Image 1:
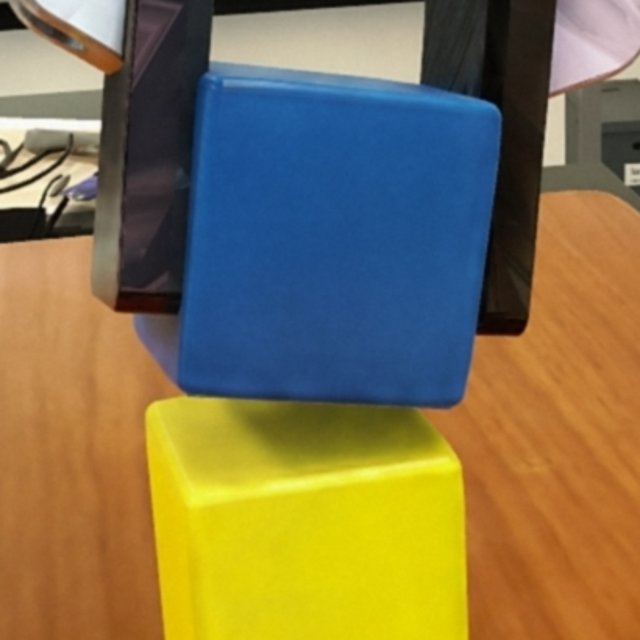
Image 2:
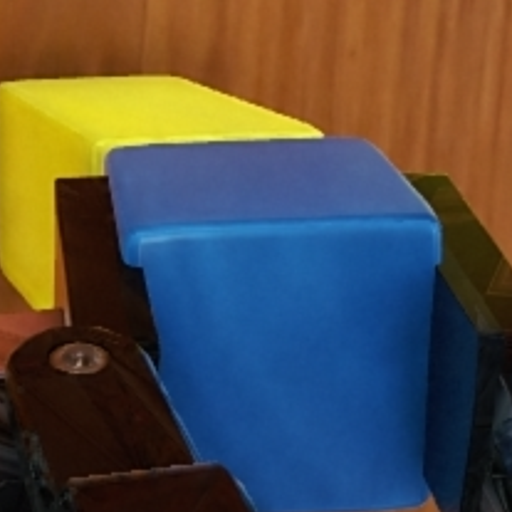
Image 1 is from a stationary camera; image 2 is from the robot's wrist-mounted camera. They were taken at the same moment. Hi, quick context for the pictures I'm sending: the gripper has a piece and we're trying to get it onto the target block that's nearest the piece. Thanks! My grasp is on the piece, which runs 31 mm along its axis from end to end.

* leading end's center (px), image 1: (290, 372)
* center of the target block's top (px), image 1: (295, 424)
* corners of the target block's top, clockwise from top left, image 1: (141, 396), (390, 363), (466, 457), (182, 497)
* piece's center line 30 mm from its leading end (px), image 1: (322, 86)
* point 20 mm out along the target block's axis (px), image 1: (283, 245)
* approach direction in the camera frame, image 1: [0.05, 0.94, 0.34]
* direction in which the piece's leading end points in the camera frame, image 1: [-0.11, 0.97, 0.20]
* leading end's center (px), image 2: (234, 266)
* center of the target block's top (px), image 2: (215, 258)
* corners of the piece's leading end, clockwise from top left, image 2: (99, 140), (370, 132), (363, 386), (103, 396)
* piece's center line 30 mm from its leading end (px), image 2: (281, 373)
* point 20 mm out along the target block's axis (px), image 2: (277, 300)
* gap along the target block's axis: 6 mm
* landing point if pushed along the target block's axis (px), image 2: (216, 254)
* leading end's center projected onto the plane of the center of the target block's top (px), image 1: (294, 426)
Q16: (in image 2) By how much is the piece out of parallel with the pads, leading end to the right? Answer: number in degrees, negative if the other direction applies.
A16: 0
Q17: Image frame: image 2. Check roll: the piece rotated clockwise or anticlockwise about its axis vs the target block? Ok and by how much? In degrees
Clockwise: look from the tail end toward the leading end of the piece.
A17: anticlockwise, 1°
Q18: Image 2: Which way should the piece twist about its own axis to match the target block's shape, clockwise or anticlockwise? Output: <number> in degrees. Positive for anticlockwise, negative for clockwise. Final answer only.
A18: -1
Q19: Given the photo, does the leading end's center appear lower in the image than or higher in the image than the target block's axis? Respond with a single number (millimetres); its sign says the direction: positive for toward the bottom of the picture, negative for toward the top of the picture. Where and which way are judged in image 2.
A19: 0
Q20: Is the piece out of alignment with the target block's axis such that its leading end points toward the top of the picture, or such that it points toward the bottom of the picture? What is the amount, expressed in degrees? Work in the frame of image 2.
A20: up, 6°
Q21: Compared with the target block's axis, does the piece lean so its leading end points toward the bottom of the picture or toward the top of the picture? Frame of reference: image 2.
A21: up
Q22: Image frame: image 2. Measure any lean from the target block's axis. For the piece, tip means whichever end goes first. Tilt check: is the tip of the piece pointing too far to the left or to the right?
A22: right
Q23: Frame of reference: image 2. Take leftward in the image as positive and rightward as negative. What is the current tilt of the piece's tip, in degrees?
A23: -11°
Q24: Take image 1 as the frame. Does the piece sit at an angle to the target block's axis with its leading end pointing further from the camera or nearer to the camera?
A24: nearer
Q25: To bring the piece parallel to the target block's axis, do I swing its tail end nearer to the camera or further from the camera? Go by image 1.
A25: nearer
